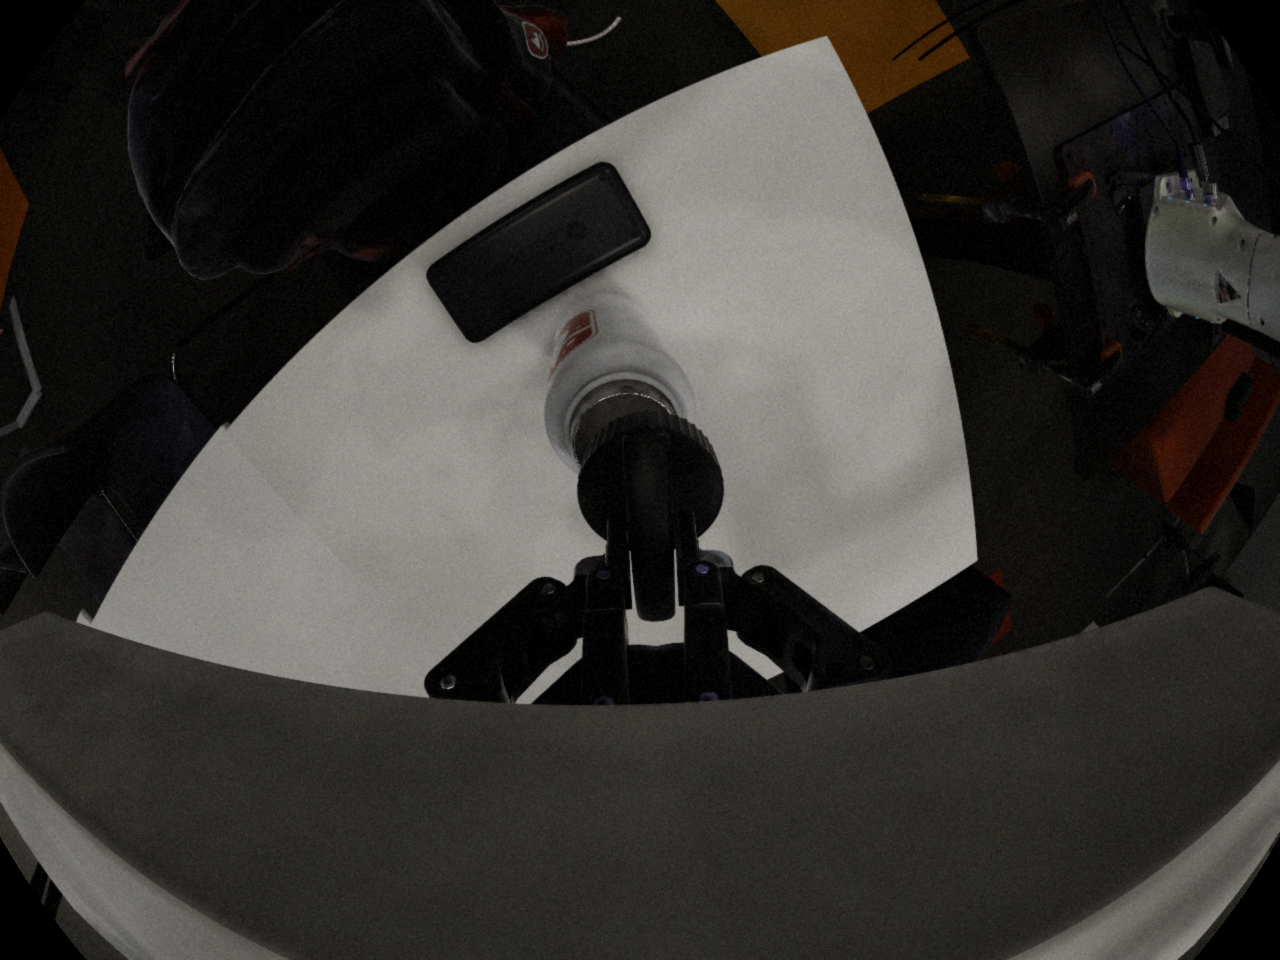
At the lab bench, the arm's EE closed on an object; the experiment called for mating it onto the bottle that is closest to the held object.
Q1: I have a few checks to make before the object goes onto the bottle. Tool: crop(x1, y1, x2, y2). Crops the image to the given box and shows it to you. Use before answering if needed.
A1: crop(510, 370, 770, 630)
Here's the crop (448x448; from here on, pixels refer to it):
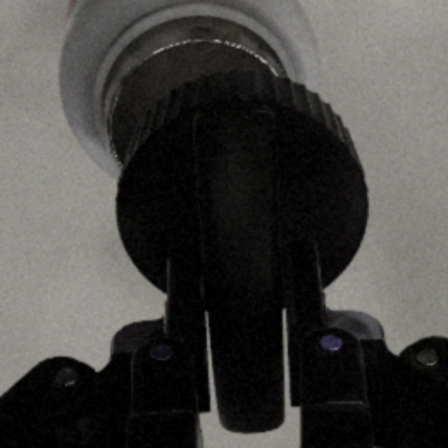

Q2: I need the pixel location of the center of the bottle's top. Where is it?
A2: [201, 127]

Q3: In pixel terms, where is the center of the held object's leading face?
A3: [241, 176]

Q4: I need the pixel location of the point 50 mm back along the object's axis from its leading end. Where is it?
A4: [244, 279]

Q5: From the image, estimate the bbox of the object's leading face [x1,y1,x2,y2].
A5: [125, 68, 357, 270]

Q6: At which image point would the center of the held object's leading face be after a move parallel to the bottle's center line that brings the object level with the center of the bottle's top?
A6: [233, 148]

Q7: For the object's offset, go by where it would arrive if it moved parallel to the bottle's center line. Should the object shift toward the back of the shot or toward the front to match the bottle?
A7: Toward the front

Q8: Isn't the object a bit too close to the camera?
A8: No

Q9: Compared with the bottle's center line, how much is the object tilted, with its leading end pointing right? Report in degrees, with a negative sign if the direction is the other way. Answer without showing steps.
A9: 7

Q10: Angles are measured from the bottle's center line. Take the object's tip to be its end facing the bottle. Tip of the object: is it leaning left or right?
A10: Right.

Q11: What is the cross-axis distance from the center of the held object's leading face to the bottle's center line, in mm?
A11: 13 mm

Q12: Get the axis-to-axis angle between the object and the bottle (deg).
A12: 7°
